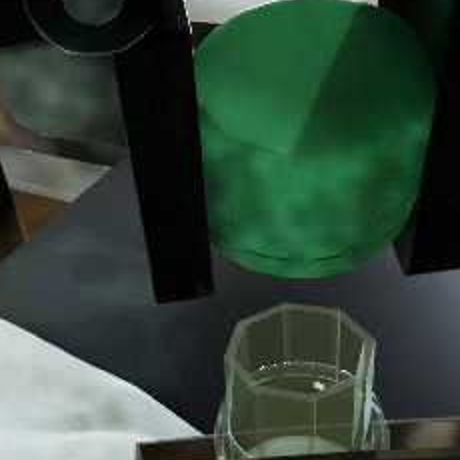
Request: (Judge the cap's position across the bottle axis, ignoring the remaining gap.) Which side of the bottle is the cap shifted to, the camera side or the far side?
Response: The camera side, 2.0 mm.
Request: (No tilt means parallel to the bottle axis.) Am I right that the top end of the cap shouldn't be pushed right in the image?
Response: Yes
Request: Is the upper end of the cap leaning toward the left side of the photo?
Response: No
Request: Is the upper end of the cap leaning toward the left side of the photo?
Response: No
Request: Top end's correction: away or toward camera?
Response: away
